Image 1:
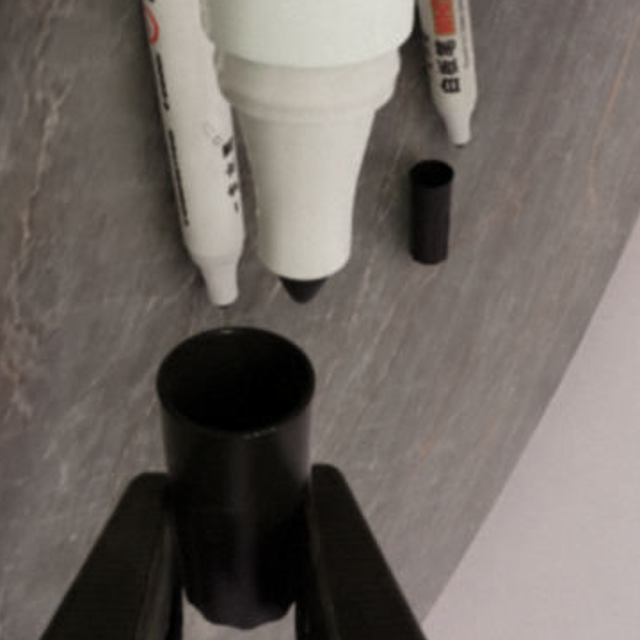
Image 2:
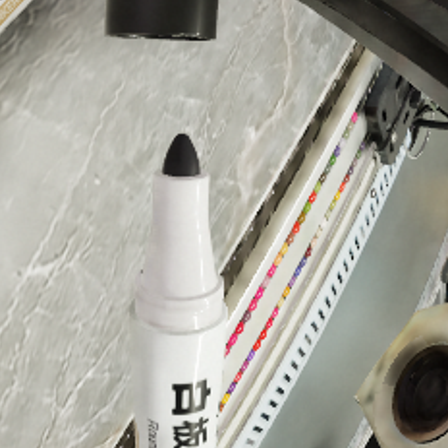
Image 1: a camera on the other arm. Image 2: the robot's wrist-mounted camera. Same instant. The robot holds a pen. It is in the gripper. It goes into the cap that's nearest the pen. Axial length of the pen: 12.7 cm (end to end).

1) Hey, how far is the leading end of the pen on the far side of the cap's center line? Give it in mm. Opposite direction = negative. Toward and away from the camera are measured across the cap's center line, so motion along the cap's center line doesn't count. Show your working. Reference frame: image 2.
Image 2: leading end at (182, 133), cap at (159, 37)
Image 1: leading end at (302, 300), cap at (235, 377)
Let g be the gap along the axis, d the offset away from image 2's camera, and s the offset to the right in image 2
s ≈ 3.3 mm
In image 2 it looks 11.3 mm out along the axis: 1.0 g + 0.04 d = 11.3
In image 1 it looks 5.4 mm across the axis (right is positive): -1.0 d = 5.4
Solving: g = 11.5 mm, d = -5.4 mm
Answer: -5.4
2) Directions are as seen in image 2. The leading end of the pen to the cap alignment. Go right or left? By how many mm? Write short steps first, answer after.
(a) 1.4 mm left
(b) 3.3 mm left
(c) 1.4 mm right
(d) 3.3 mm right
Leading end at (182, 133), cap at (159, 37)
Gap along the axis ≈ 11.5 mm
Pushed straight in, it lands at (187, 36)
Its miss has a component of 27.7 px right
Scale that way ≈ 8.34 px/mm
Offset = 27.7 / 8.34 = 3.3 mm
Answer: b
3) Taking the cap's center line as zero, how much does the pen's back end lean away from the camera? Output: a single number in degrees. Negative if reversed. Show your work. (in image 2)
If it were straight, the pen would be seen about 99° from end-on
It's seen about 99° from end-on
Its back end leans 99 - 99 = 0°
Answer: 0
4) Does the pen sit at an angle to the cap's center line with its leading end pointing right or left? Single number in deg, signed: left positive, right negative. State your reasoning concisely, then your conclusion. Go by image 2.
Leading end at (182, 133)
30 mm back along its center line: (177, 345)
If it were straight, that would be at (172, 345)
The difference has a component of 5.7 px right
At about 6.91 px/mm, that's 5.7 / 6.91 = 0.8 mm
Its back end leans asin(0.8 / 30) = 2° that way, so its leading end points left
Answer: 2
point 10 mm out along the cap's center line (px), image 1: (232, 291)
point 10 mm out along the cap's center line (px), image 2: (156, 114)
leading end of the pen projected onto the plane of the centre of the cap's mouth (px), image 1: (300, 401)
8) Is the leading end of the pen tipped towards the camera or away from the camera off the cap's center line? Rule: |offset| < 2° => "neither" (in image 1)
neither
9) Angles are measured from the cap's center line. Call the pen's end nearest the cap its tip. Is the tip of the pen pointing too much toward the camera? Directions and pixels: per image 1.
No
